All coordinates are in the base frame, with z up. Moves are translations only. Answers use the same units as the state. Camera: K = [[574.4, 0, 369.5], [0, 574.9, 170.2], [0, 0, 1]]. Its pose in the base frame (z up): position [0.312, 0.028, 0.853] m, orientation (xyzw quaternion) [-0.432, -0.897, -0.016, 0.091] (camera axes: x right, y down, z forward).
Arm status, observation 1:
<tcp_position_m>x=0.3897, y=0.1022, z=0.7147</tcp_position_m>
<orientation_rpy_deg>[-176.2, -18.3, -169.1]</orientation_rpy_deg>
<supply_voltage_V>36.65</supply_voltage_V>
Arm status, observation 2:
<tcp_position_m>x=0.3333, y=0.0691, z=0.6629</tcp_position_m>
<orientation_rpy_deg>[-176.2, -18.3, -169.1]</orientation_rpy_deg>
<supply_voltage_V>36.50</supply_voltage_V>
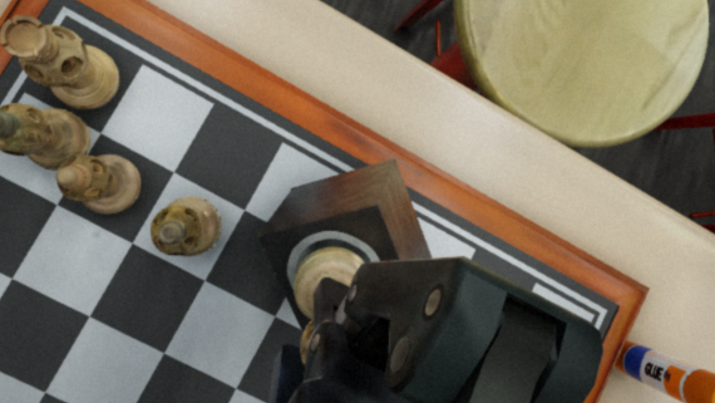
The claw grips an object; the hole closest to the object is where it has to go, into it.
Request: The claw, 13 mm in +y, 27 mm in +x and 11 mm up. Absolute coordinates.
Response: x=0.3603, y=0.0821, z=0.6739

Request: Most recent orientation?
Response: [-176.2, -18.3, -169.1]
